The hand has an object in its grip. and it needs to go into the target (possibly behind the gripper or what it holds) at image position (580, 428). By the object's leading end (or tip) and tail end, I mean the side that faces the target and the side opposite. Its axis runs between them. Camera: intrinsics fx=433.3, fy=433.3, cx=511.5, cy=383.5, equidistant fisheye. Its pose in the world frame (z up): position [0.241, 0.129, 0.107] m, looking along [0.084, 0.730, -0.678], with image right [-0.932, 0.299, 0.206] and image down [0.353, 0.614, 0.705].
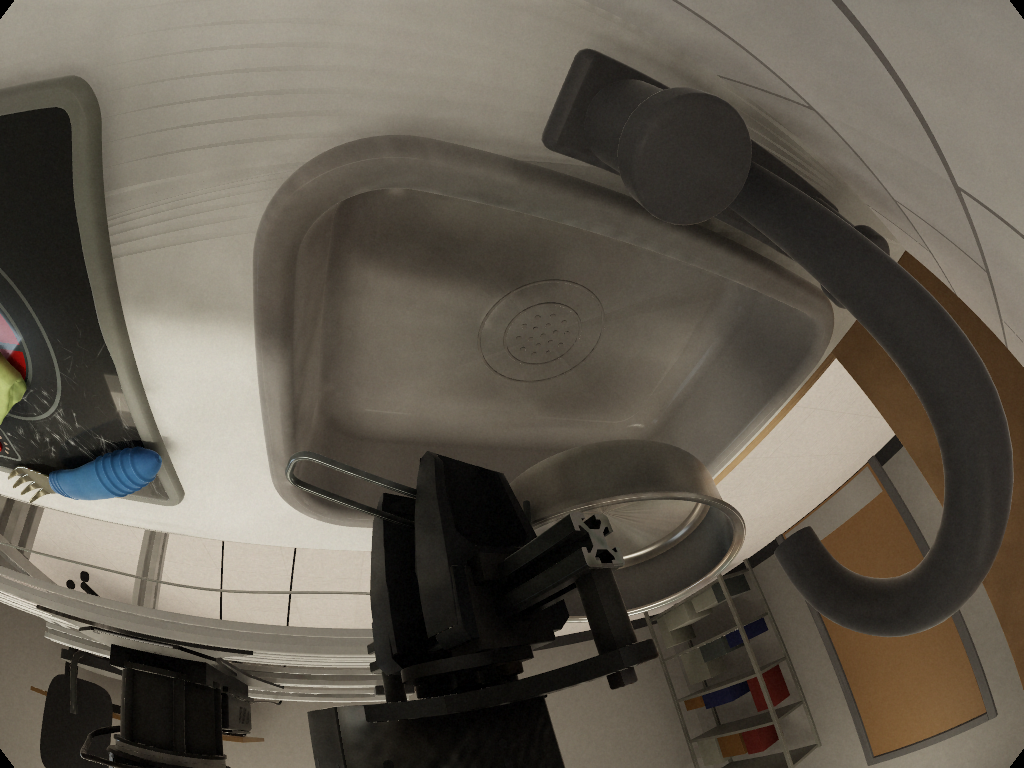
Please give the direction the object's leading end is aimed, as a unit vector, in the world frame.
[-0.13, 0.18, -0.98]

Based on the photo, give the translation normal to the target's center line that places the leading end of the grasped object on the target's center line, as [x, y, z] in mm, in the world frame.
[-3.1, -14.1, 0.0]

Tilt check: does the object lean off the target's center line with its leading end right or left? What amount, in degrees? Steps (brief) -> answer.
Leading end at [602, 511]
30 mm back along its center line: [615, 578]
If it were straight, that would be at [627, 580]
The difference has a component of 10.2 px left
At about 2.77 px/mm, that's 10.2 / 2.77 = 3.7 mm
Its tail end leans asin(3.7 / 30) = 7° that way, so its leading end points right
Answer: right, 7 degrees

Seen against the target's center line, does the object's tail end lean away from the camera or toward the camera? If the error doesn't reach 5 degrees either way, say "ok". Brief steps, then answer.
Leading end at [602, 511]
30 mm back along its center line: [615, 578]
If it were straight, that would be at [627, 580]
The difference has a component of 3.4 px toward the camera
At about 0.63 px/mm, that's 3.4 / 0.63 = 5.4 mm
Its tail end leans asin(5.4 / 30) = 10° that way, so its leading end points away from the camera
Answer: toward

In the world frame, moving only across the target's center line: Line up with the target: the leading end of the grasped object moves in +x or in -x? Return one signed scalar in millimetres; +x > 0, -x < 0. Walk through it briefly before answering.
Move right ≈ 3.4 mm, along [-1.00, -0.02, 0.00]
Move away from the camera ≈ -14.1 mm, along [-0.02, 1.00, 0.00]
x: 3.4 × -1.0 + -14.1 × -0.02 = -3.1 mm
Answer: -3.1

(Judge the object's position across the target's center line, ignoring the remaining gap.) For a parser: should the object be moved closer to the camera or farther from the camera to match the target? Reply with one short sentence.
It should be moved closer to the camera.

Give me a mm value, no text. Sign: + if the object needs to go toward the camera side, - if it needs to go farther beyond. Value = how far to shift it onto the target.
14.1
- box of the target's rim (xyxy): [293, 160, 840, 517]
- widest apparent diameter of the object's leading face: 215 px
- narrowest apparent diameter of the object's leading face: 120 px
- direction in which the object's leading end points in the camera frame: [-0.03, -0.62, 0.78]
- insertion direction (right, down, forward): [-0.21, -0.71, 0.68]
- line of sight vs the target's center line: 56 degrees
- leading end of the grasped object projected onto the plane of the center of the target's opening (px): [579, 448]
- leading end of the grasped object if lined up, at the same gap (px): [606, 494]
